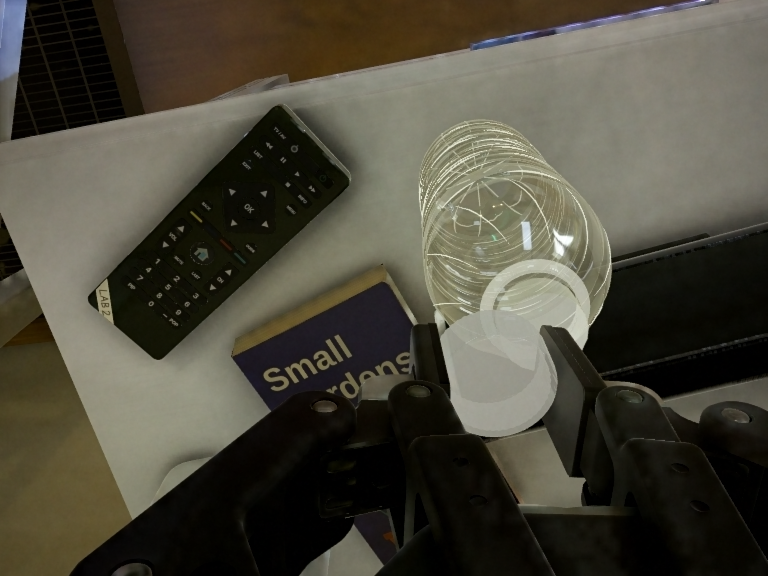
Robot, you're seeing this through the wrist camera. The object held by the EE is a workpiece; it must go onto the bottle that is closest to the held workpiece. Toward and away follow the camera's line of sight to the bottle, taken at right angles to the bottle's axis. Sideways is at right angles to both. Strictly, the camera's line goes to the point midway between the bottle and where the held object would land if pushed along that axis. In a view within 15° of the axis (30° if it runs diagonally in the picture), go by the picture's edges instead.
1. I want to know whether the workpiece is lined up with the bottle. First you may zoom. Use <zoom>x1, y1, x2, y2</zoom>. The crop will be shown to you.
<zoom>330, 160, 700, 530</zoom>
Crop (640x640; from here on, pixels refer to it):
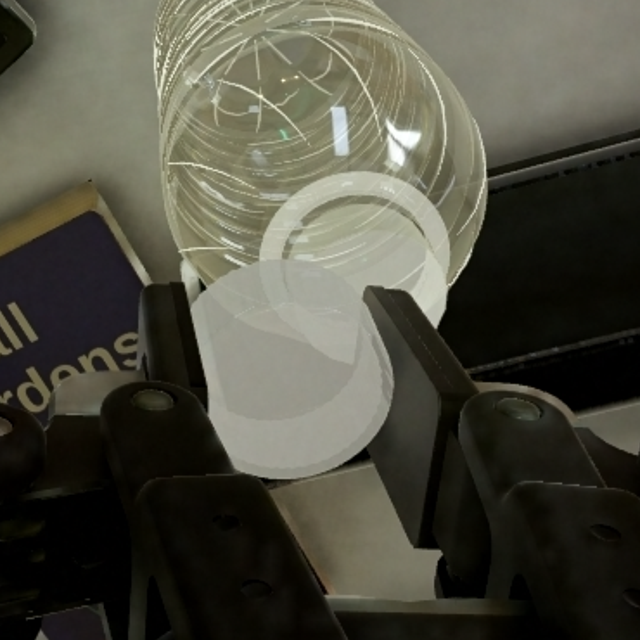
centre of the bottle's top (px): (370, 300)
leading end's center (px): (275, 347)
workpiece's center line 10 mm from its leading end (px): (286, 383)
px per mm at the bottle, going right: 6.5
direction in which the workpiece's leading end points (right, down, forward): [0.00, -0.40, 0.92]
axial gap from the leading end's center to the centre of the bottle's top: 13.6 mm
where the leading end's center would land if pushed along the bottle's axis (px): (265, 305)
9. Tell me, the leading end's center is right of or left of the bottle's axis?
left
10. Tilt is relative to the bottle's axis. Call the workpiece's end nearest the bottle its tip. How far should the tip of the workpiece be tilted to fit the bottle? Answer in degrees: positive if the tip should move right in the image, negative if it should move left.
+2°
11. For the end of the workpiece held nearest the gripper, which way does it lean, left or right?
right
